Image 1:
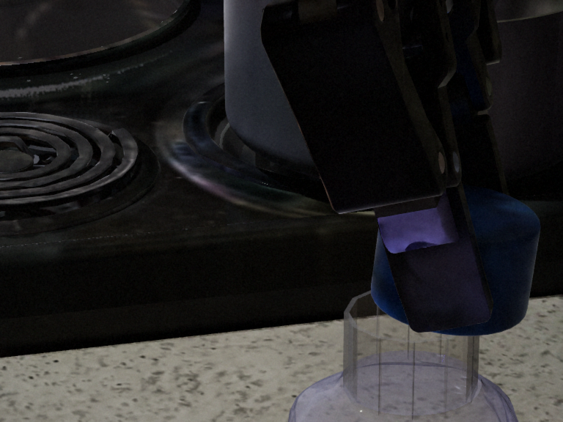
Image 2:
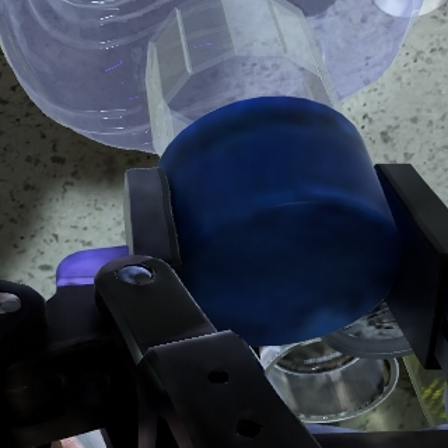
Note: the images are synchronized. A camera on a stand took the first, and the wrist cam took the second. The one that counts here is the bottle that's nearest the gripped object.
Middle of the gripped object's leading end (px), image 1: (448, 303)
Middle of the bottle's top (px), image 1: (411, 313)
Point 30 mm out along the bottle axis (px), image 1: (414, 209)
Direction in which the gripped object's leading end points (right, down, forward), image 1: [-0.10, 0.92, 0.39]
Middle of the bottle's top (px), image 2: (246, 128)
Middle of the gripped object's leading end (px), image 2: (258, 173)
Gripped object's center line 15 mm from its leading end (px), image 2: (272, 232)
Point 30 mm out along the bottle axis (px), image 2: (274, 238)
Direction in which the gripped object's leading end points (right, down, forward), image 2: [-0.08, -0.73, 0.68]
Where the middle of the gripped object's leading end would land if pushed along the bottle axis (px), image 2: (256, 165)
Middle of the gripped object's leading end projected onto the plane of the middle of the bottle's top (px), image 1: (447, 311)

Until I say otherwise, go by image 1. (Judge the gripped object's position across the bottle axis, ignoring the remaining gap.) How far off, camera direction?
1.3 mm too far from the camera.

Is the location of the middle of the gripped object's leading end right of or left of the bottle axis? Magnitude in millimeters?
9.5 mm right

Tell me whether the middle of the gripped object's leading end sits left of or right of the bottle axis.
Right

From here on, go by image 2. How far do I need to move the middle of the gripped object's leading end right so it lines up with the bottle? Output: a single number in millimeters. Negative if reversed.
0.0

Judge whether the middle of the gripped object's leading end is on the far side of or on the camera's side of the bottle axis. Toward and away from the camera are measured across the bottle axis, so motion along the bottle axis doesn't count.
Far side

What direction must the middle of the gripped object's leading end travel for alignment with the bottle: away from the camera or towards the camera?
Towards
